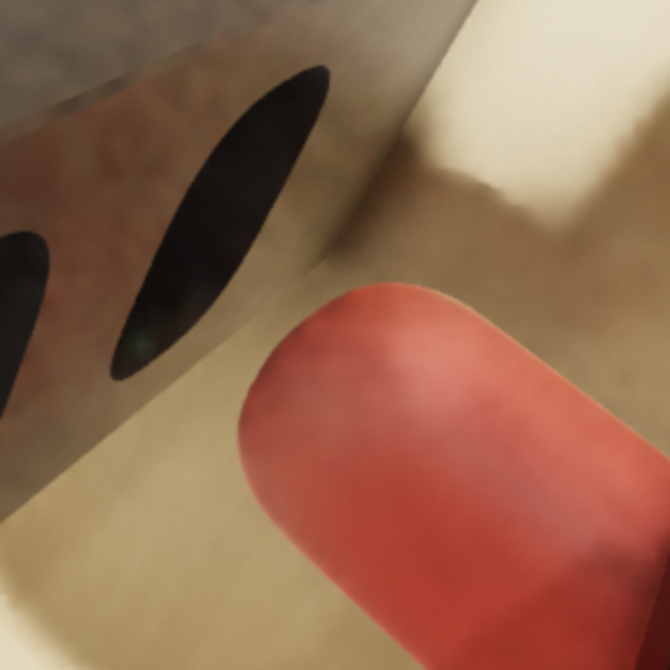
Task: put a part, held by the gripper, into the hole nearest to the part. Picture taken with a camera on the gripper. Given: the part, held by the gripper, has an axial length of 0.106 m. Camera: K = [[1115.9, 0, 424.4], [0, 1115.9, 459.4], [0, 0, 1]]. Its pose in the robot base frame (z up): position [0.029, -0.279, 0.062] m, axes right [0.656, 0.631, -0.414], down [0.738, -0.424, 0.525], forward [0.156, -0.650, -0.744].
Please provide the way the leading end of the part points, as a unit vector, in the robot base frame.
[-0.98, -0.21, -0.04]
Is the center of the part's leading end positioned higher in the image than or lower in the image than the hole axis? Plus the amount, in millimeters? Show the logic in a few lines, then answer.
Leading end at (281, 347), hole at (217, 233)
Gap along the axis ≈ 10.9 mm
Pushed straight in, it lands at (203, 284)
Its miss has a component of 48.8 px down in the image
Scale that way ≈ 9.59 px/mm
Offset = 48.8 / 9.59 = 5.1 mm
=> Lower, 5.1 mm
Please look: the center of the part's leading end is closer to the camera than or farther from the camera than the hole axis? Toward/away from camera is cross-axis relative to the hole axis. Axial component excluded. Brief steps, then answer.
Leading end at (281, 347), hole at (217, 233)
Gap along the axis ≈ 10.9 mm
Pushed straight in, it lands at (203, 284)
Its miss has a component of 20.6 px farther from the camera
Scale that way ≈ 2.43 px/mm
Offset = 20.6 / 2.43 = 8.5 mm
=> Farther
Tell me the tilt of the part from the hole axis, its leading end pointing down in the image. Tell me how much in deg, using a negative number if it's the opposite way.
-2
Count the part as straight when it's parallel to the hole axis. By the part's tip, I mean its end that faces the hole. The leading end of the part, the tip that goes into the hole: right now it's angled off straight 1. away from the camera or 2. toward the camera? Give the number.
1
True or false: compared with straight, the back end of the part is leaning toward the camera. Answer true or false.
true
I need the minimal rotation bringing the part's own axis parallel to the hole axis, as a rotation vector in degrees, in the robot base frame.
[-1, 2, 0]
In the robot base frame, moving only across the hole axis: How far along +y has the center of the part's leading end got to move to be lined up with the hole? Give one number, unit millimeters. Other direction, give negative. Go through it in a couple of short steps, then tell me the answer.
Move down in the image ≈ -5.1 mm, along [0.17, -0.74, 0.65]
Move farther from the camera ≈ -8.5 mm, along [0.14, -0.64, -0.76]
y: -5.1 × -0.74 + -8.5 × -0.64 = 9.2 mm
=> 9.2
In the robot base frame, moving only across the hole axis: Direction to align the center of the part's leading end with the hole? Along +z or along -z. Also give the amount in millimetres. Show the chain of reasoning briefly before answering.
Move down in the image ≈ -5.1 mm, along [0.17, -0.74, 0.65]
Move farther from the camera ≈ -8.5 mm, along [0.14, -0.64, -0.76]
z: -5.1 × 0.65 + -8.5 × -0.76 = 3.1 mm
=> +z, 3.1 mm
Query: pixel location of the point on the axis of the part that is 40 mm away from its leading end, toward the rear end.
(562, 589)
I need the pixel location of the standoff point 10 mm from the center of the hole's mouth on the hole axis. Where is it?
(295, 295)
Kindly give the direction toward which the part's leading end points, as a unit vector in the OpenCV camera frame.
[-0.76, -0.65, 0.02]
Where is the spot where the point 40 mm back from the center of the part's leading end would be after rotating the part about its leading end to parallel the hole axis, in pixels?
(569, 578)
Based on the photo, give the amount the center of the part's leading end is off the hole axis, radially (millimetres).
9.9 mm
